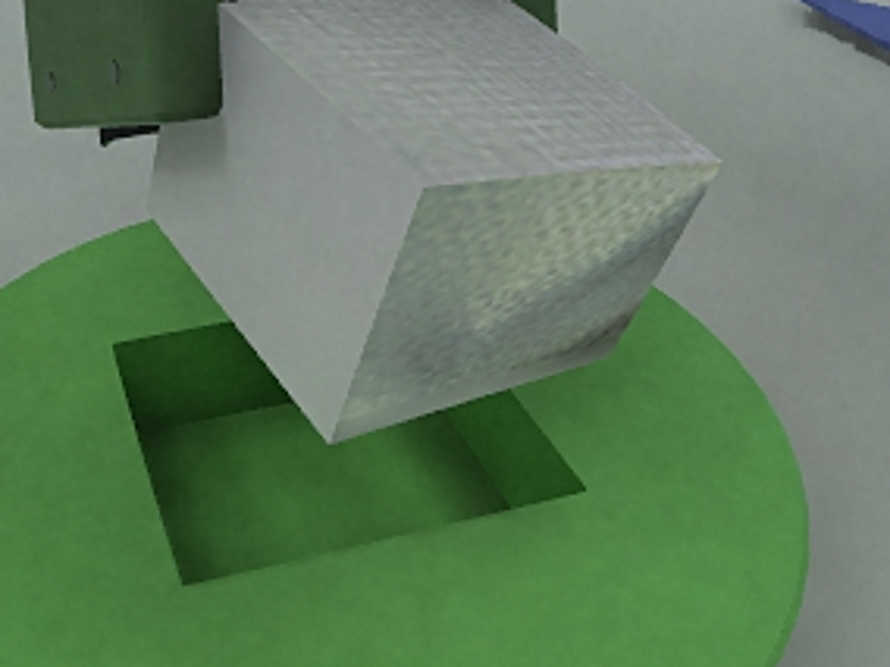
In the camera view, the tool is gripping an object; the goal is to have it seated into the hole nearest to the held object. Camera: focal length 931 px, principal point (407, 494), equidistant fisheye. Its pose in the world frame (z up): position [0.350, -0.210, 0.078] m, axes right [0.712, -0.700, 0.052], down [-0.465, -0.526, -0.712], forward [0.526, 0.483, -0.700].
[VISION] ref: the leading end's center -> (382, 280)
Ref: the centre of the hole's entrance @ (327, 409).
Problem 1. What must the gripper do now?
Tilt the object's top 14° to the left and 6° away from the viewer, pivoting on its leading end. Turn it 16° clockwise, as seen from its top. Move the object 4.5 mm to the left. Then push it straight in.

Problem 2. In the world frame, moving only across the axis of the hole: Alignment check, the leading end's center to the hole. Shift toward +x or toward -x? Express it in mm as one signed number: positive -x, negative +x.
+3.8

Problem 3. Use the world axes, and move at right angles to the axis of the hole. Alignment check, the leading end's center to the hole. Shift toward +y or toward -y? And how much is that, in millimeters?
+y, 2.5 mm

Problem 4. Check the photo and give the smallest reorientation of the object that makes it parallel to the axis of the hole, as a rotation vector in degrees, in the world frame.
[-14, -6, 0]

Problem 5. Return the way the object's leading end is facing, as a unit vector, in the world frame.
[-0.11, 0.25, -0.96]

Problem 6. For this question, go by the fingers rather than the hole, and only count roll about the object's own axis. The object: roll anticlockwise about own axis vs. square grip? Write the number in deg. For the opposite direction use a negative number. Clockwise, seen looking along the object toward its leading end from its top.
-3

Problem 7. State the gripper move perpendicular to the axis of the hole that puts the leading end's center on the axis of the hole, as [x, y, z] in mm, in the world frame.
[-3.8, 2.5, 0.0]
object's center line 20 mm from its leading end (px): (463, 68)
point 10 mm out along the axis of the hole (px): (327, 316)
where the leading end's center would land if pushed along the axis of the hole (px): (377, 405)
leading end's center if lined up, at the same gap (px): (327, 283)
